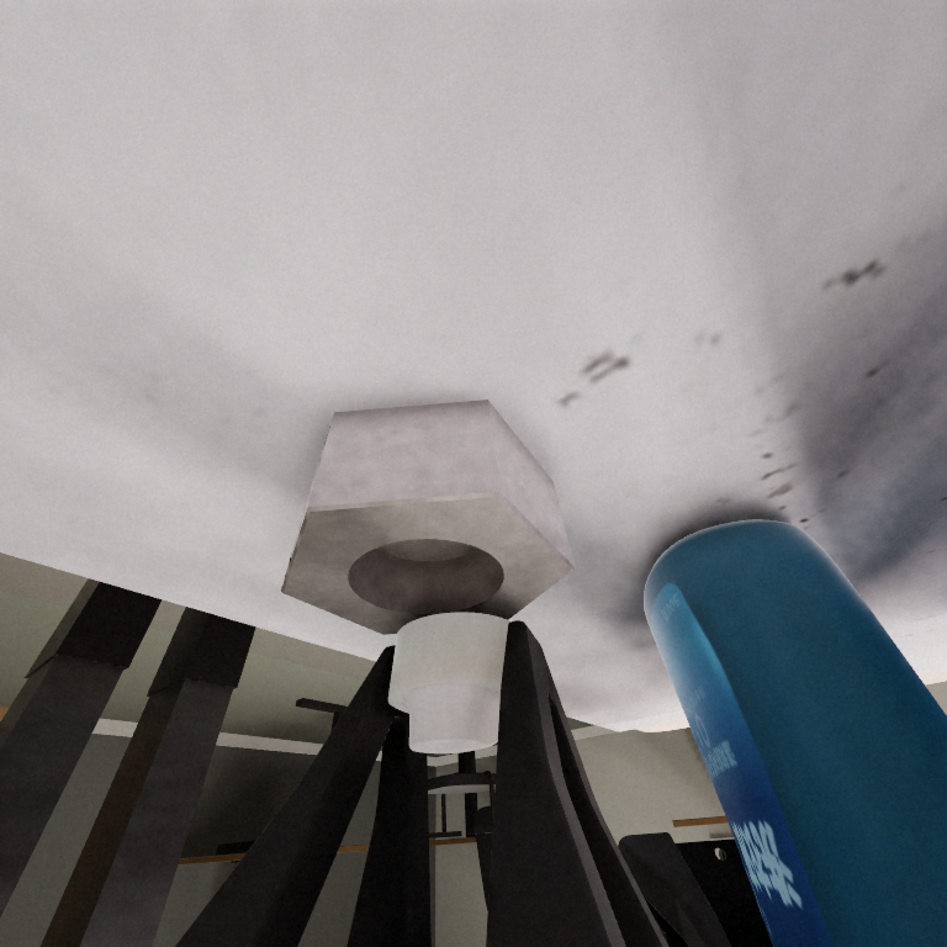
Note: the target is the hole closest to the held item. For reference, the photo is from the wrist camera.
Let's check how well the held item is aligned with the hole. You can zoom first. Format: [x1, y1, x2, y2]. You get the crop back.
[260, 490, 590, 820]
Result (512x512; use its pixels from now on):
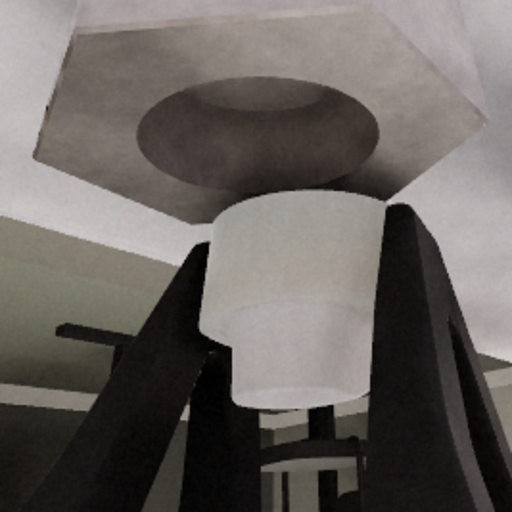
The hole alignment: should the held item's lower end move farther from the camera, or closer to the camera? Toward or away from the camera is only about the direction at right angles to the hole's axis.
Closer
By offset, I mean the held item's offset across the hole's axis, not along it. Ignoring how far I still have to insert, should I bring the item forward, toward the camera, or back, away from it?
I should bring it forward.
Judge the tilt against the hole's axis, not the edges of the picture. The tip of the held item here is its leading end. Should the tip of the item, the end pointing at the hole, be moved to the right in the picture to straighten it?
No
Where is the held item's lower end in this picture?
(311,231)
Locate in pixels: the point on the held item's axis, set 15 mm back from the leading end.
(311,336)
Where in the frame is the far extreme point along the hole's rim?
(264,192)
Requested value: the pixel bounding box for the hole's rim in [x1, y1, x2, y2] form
[136, 77, 379, 192]
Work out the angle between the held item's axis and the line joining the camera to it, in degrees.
70
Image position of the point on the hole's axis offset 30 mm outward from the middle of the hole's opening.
(254,397)
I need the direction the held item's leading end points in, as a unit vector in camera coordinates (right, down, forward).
[-0.02, -0.73, 0.68]
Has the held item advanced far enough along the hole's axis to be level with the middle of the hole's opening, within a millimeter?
No
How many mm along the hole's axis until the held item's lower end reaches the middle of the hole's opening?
4.7 mm
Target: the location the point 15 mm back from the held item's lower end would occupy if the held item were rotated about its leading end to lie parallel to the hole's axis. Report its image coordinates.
(315,336)
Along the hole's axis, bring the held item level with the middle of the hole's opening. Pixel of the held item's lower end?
(310,203)
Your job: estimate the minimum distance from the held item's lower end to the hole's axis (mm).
22.7
